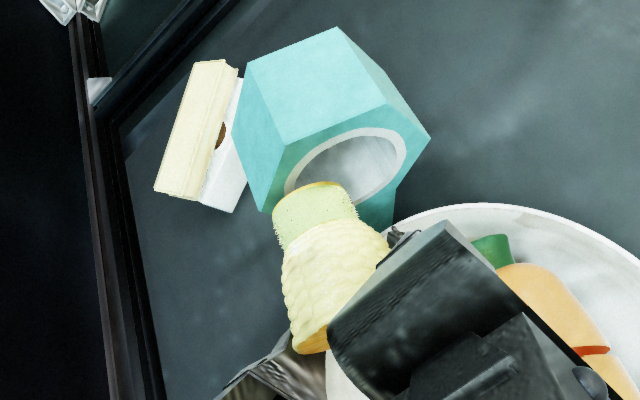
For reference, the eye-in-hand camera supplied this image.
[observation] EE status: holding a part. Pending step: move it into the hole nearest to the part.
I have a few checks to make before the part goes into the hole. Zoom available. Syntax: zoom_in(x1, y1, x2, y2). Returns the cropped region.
zoom_in(170, 40, 470, 340)
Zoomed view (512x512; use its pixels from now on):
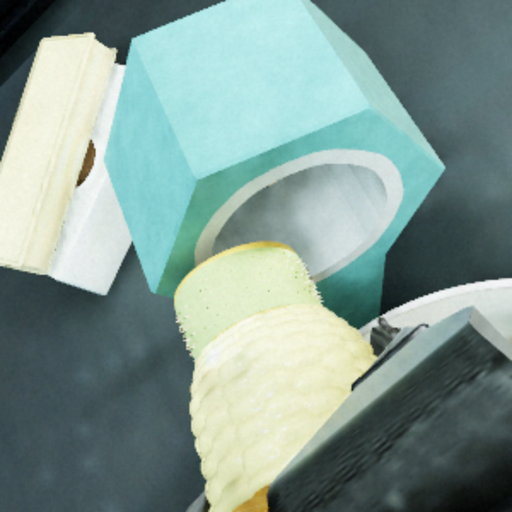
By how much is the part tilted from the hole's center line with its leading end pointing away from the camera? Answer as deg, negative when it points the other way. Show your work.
Leading end at (236, 281)
30 mm back along its center line: (299, 425)
If it were straight, that would be at (299, 422)
The difference has a component of 3.2 px away from the camera
At about 2.03 px/mm, that's 3.2 / 2.03 = 1.6 mm
Its back end leans asin(1.6 / 30) = 3° that way, so its leading end points towards the camera
Answer: -3
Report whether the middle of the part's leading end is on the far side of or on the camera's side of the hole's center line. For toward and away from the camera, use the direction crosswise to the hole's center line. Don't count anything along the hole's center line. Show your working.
Leading end at (236, 281), hole at (301, 231)
Gap along the axis ≈ 2.0 mm
Pushed straight in, it lands at (232, 272)
Its miss has a component of 7.1 px away from the camera
Scale that way ≈ 2.84 px/mm
Offset = 7.1 / 2.84 = 2.5 mm
Answer: far side
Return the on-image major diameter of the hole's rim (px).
189
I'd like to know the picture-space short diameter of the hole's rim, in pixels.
101
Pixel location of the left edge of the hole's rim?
(215, 272)
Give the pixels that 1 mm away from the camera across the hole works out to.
2.9
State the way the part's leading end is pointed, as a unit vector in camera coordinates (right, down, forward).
[-0.37, -0.80, 0.47]
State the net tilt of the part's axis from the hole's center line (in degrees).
3
